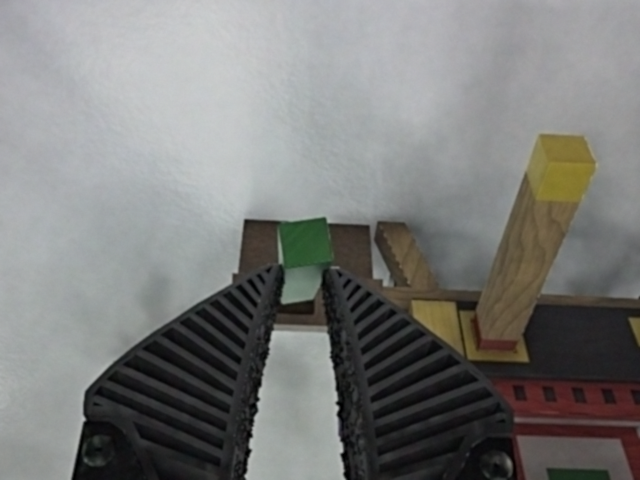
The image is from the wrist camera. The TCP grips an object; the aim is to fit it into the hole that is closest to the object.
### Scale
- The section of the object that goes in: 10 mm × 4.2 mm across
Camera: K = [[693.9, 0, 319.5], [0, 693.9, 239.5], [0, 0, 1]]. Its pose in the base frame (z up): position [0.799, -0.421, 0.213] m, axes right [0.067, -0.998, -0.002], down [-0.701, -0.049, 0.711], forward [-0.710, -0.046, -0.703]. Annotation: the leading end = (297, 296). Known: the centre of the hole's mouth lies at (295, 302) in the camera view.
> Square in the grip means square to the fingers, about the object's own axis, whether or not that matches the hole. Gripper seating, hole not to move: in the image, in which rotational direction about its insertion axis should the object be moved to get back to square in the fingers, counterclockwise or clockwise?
Clockwise
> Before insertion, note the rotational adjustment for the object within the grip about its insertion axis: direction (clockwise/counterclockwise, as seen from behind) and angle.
Clockwise, 12°
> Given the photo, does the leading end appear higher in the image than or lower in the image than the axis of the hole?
lower
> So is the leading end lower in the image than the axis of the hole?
yes
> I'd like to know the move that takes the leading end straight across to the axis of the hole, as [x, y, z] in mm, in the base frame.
[1.2, -0.1, -1.9]
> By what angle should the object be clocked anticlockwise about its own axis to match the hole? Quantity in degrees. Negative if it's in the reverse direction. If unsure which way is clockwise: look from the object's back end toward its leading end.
-11
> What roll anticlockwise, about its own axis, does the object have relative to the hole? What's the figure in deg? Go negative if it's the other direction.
11
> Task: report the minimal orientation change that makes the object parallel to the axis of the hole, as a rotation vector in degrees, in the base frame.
[0, 0, 0]
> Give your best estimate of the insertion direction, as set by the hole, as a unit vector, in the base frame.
[-0.85, 0.00, -0.53]
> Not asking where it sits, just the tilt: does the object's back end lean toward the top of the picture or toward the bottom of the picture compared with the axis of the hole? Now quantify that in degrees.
0°
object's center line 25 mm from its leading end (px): (299, 283)
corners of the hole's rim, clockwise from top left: (275, 290), (315, 292), (315, 315), (274, 313)
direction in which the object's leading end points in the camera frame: [-0.05, 0.22, 0.97]
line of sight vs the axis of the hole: 8°
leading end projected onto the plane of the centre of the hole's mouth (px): (294, 309)
